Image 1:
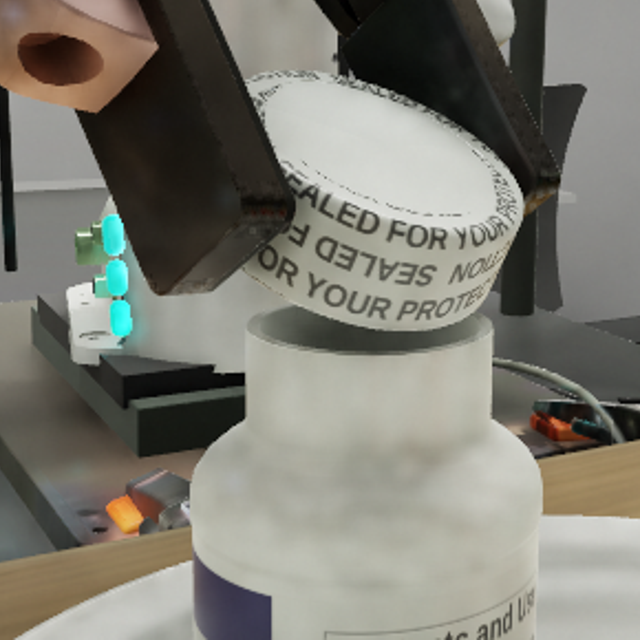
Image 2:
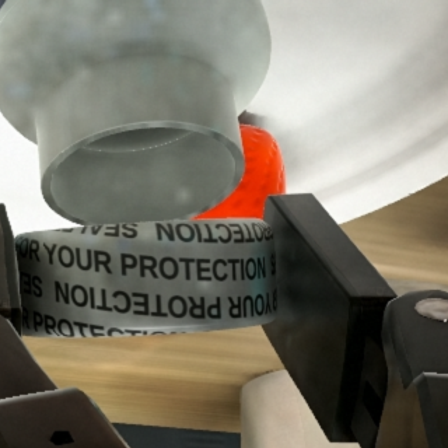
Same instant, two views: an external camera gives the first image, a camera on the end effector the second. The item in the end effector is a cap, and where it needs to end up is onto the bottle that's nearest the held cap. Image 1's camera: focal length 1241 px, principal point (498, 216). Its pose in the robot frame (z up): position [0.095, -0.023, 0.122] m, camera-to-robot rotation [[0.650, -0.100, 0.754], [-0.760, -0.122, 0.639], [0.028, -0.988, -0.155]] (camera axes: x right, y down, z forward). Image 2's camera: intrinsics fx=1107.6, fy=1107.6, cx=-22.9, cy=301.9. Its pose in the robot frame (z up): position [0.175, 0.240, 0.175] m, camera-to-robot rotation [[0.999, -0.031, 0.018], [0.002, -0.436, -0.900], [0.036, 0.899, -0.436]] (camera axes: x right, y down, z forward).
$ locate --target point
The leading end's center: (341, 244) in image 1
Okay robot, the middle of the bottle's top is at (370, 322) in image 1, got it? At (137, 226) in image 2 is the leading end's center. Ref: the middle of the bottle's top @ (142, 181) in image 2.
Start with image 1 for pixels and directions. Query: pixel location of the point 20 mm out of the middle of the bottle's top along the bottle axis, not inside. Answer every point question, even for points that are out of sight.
(372, 170)
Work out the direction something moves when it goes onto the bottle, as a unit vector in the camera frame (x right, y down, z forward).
[-0.03, 0.99, 0.15]
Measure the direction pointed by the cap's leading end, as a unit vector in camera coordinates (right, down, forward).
[-0.39, 0.82, 0.41]
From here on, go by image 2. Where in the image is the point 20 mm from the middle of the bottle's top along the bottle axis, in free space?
(155, 295)
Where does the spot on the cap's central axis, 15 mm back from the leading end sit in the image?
(142, 326)
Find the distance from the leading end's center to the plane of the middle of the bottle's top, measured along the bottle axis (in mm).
10.1 mm
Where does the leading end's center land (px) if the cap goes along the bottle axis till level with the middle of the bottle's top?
(131, 170)
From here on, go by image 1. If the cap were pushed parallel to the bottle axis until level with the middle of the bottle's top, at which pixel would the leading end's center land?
(340, 320)
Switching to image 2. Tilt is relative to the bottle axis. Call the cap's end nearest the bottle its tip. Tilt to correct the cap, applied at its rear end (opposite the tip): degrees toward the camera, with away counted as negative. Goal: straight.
27°
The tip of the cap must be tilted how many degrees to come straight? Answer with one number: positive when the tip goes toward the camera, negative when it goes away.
-27°
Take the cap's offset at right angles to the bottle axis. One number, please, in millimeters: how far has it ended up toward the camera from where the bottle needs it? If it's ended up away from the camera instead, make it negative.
+3.7 mm
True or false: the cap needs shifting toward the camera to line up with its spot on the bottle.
False
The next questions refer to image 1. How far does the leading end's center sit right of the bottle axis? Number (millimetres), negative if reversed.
-3.9
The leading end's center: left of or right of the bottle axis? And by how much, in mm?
left, 3.9 mm
